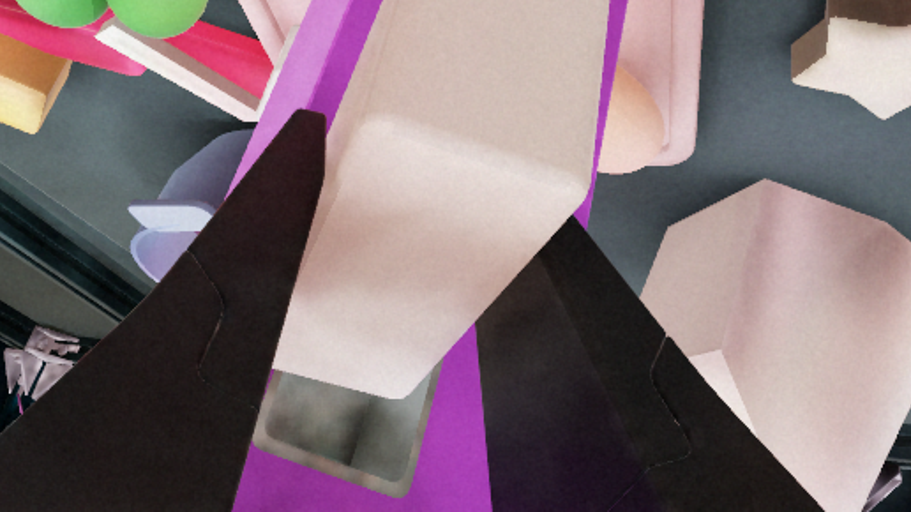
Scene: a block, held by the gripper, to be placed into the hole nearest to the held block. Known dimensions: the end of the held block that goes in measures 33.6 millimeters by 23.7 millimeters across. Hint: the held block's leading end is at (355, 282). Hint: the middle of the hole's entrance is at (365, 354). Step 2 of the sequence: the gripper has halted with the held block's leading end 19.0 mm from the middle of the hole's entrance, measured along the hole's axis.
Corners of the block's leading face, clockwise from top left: (315, 170), (442, 210), (402, 408), (256, 367)
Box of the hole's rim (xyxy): [261, 230, 453, 489]
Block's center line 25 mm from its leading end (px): (396, 215)
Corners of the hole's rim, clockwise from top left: (332, 230), (453, 287), (401, 489), (261, 433)
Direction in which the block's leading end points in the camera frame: [-0.31, 0.58, 0.75]
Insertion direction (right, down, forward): [-0.49, 0.44, 0.76]
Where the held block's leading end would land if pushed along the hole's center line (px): (310, 307)

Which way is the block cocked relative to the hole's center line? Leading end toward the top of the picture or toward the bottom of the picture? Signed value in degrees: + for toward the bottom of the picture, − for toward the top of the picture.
12

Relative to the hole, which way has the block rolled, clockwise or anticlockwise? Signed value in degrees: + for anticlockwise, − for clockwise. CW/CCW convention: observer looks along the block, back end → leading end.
3

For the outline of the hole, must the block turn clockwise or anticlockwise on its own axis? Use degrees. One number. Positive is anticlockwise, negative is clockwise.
-3

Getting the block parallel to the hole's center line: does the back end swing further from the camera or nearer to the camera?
Further

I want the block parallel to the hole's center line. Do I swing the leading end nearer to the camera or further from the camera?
Nearer

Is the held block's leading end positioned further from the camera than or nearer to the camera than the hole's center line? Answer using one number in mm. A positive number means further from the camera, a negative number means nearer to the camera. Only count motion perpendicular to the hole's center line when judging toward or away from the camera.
-6.1

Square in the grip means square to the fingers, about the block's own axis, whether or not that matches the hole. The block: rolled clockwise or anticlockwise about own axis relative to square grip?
Clockwise
